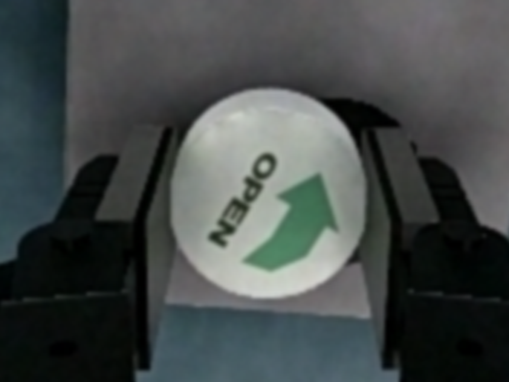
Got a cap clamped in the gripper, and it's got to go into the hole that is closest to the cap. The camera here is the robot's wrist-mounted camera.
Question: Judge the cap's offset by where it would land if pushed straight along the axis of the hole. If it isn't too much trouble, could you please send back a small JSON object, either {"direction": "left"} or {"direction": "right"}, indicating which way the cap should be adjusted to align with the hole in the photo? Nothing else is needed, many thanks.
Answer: {"direction": "right"}
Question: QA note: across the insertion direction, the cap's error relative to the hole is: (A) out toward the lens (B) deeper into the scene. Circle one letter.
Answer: A
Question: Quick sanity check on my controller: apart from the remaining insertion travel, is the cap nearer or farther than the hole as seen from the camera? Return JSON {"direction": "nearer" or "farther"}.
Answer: {"direction": "nearer"}
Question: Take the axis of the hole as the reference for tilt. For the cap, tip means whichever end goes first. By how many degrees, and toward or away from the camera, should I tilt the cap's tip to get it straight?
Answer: 8 degrees, toward the camera.
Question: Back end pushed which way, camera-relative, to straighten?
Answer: Away from the camera.
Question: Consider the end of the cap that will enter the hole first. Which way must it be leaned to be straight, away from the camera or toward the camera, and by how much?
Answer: Toward the camera, 8°
